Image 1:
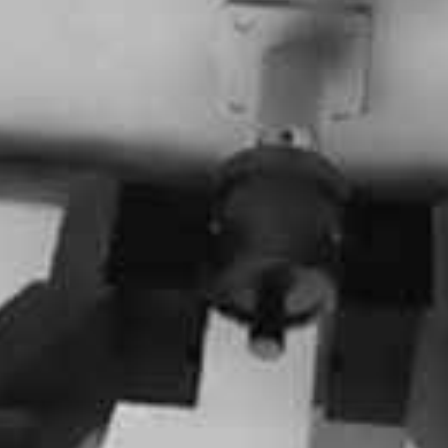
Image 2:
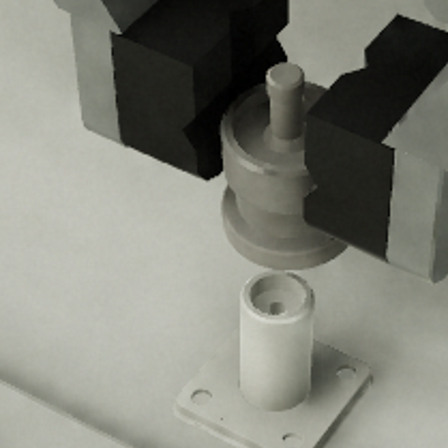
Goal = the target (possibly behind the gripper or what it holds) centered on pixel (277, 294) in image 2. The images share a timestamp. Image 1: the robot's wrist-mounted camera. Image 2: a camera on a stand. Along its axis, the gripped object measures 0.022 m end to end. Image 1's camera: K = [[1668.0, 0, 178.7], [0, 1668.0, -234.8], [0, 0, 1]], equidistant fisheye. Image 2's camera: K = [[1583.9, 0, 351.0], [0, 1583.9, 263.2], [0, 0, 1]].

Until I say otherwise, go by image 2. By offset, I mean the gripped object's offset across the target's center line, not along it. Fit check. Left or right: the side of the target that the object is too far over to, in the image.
Right
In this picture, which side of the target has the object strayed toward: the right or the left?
It has strayed toward the right.
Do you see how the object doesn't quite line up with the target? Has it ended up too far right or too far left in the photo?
It's ended up too far right.
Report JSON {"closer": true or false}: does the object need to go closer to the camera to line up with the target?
{"closer": true}
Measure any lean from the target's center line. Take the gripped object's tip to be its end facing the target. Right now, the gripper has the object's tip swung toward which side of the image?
Right
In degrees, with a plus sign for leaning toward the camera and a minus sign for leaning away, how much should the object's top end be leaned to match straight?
-6.6°
